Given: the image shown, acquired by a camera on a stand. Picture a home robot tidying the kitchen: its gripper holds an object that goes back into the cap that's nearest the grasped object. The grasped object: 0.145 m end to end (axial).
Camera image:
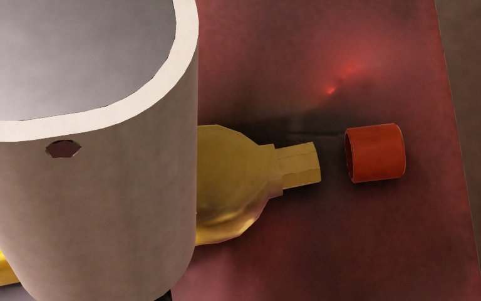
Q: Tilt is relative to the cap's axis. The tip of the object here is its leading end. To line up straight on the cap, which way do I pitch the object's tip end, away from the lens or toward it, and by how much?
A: Toward the lens, 3°
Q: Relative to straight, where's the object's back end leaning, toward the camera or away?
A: It's leaning toward the camera.
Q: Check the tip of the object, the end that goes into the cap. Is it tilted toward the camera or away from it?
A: Away from it
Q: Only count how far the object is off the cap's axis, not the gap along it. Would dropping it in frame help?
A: No
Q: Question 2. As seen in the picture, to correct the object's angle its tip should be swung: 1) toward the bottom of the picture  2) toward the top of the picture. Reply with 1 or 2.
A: 1
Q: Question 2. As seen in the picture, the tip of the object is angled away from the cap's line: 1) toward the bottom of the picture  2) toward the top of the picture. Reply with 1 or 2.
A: 2
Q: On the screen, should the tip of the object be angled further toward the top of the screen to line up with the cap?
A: No
